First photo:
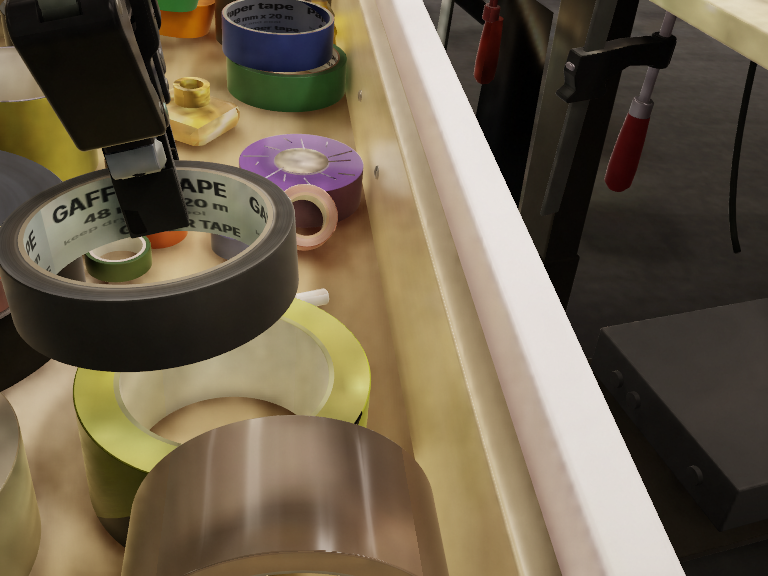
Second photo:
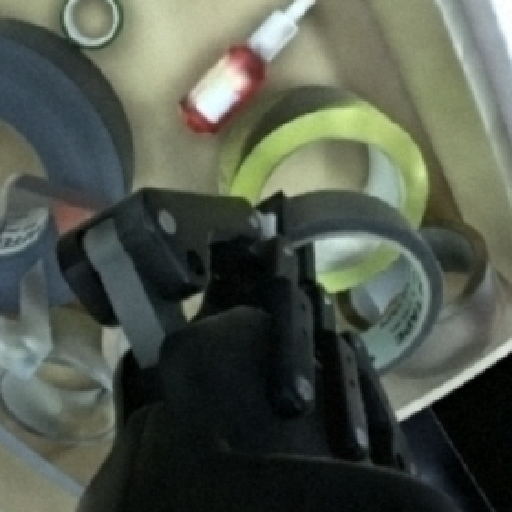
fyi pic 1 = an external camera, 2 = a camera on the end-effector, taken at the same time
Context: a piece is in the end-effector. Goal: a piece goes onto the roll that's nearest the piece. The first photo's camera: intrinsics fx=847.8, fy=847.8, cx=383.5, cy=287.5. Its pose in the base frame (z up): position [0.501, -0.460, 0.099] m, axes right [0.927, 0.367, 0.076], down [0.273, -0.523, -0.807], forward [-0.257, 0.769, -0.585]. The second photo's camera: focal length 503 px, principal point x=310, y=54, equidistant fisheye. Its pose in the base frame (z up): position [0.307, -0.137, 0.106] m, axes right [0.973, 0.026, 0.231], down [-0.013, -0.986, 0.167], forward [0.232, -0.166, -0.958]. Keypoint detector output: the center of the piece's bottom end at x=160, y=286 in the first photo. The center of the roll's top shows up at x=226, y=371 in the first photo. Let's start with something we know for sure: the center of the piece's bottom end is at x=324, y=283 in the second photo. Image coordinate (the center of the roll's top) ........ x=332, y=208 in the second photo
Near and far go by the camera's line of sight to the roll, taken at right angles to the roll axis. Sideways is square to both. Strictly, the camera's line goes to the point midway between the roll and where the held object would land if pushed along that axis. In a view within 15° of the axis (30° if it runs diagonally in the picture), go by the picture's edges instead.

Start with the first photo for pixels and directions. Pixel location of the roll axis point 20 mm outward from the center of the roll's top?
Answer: x=224, y=329

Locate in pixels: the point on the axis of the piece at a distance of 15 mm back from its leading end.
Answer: x=153, y=247

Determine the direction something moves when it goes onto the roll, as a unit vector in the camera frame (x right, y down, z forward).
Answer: [-0.08, 0.81, 0.59]

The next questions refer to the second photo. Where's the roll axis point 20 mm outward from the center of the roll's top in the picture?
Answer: x=343, y=227

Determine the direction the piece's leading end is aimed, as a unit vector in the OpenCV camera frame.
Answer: [-0.15, -0.15, 0.98]

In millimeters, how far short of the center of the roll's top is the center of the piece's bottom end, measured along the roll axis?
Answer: 43.5 mm

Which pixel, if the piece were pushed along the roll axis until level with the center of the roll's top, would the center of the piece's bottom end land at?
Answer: x=302, y=235

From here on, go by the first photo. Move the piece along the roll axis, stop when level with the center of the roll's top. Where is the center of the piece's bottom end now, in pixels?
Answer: x=169, y=382

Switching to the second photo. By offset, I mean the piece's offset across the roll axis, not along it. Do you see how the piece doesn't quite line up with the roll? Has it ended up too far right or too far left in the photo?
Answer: It's ended up too far left.

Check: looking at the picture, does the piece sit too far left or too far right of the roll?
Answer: Too far left

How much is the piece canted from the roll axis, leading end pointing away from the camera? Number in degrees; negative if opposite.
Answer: 3

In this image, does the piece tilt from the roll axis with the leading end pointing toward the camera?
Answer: no

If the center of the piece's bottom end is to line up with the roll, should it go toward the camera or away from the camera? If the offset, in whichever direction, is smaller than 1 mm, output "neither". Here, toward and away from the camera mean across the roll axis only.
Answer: toward

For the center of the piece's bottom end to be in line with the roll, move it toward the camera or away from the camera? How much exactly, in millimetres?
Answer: 6.4 mm toward

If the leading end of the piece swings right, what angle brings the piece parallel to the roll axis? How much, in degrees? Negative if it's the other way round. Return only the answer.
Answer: -4

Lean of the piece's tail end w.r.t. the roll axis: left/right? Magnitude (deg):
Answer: 4° left

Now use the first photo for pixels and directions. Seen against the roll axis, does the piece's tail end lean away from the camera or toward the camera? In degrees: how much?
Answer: 4° away

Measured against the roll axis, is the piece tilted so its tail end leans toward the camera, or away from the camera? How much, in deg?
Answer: 4° away
